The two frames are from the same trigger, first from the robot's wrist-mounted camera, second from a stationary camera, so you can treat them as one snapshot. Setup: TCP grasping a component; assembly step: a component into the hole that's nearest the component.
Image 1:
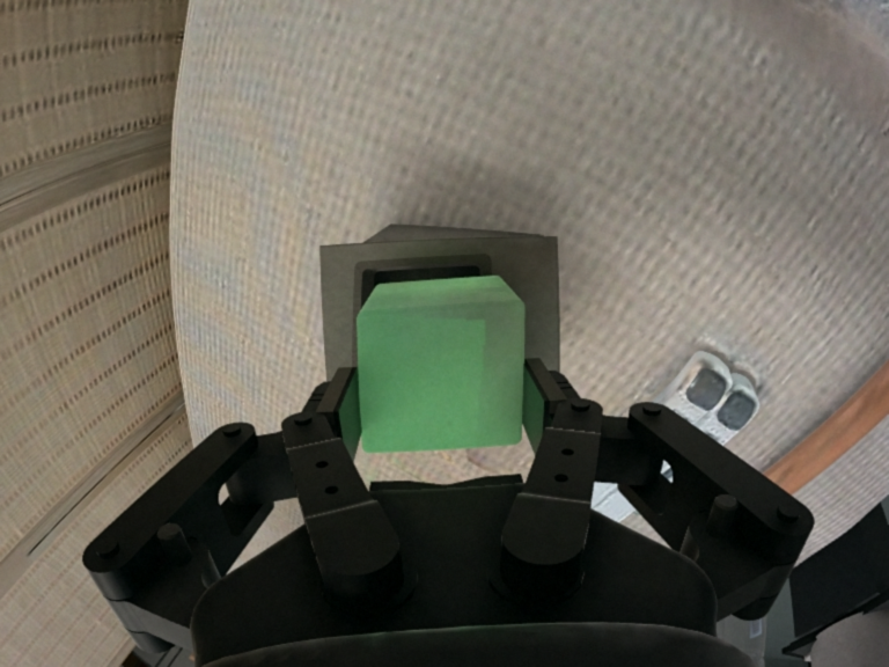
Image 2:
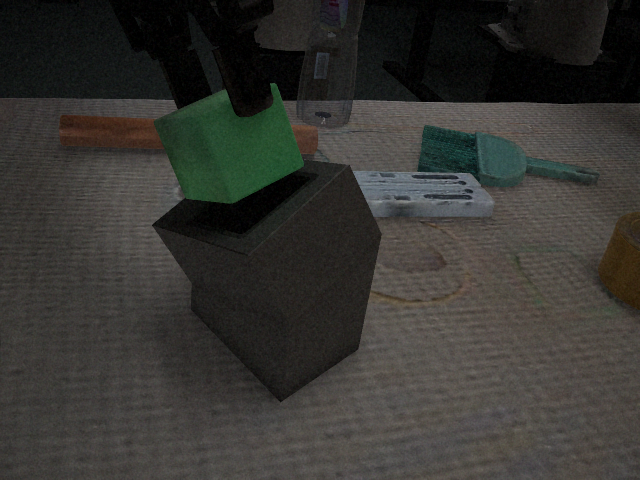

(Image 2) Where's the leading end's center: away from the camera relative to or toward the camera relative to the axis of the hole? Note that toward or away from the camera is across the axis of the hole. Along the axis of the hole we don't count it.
away
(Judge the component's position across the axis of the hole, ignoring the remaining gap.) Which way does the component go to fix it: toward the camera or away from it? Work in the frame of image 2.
Toward the camera, 9.6 mm.
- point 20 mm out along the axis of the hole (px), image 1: [415, 328]
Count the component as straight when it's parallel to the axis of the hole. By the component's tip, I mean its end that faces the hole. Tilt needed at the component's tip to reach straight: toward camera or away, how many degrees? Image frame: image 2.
Away, 8°
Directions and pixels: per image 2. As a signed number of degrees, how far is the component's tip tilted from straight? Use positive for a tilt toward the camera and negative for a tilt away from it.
+8°
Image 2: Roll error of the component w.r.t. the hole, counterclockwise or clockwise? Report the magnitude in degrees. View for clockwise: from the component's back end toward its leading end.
1 degree counterclockwise
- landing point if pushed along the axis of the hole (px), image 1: [437, 336]
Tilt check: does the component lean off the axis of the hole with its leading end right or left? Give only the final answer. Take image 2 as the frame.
left
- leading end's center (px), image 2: [244, 183]
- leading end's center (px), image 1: [436, 338]
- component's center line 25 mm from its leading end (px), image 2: [229, 143]
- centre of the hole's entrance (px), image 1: [419, 324]
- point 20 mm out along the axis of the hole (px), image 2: [234, 171]
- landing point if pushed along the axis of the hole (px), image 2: [249, 192]
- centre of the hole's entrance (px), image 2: [250, 200]
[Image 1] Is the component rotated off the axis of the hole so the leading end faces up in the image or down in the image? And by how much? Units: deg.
11 degrees up
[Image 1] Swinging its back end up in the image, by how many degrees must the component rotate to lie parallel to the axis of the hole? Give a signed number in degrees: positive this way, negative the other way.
+11
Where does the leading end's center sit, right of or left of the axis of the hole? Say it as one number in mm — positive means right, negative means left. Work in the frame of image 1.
+8.0
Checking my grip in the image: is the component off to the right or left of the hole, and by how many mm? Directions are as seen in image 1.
Right, 8.0 mm
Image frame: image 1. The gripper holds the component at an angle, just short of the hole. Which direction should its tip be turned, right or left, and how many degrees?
Right, 4 degrees
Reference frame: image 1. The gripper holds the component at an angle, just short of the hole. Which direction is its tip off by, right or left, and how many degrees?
Left, 4 degrees
